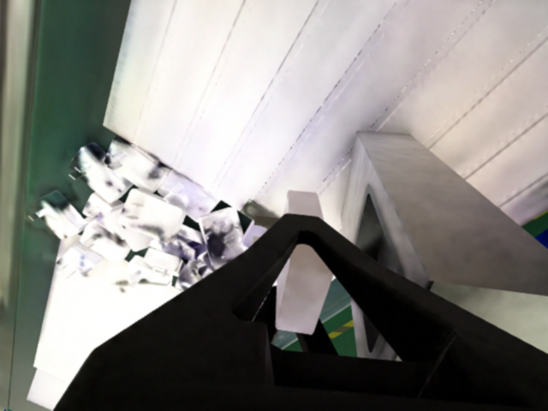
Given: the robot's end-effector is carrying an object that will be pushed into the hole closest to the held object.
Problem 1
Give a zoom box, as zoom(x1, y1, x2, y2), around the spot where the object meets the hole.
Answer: zoom(190, 90, 480, 380)
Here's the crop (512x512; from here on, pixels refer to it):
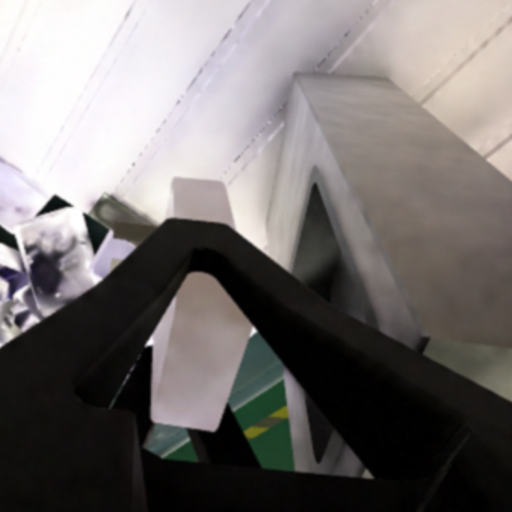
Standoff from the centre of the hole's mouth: 23.0 mm
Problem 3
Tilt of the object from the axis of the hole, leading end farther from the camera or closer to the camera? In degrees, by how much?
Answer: 9.6 degrees farther
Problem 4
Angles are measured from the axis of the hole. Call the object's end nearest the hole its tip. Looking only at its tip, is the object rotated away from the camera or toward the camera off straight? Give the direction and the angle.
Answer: Away from the camera, 9.6°
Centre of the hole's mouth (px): (315, 305)
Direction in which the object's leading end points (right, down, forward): [0.99, 0.13, 0.03]
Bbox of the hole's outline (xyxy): [287, 176, 371, 472]
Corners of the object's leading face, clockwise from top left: (224, 176), (259, 314), (215, 439), (199, 279)
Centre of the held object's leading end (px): (220, 291)
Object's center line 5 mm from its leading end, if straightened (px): (200, 288)
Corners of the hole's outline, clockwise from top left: (314, 176), (371, 334), (316, 472), (287, 290)
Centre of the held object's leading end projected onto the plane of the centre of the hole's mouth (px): (315, 303)
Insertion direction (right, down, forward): [0.99, 0.10, -0.13]
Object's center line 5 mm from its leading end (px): (200, 289)
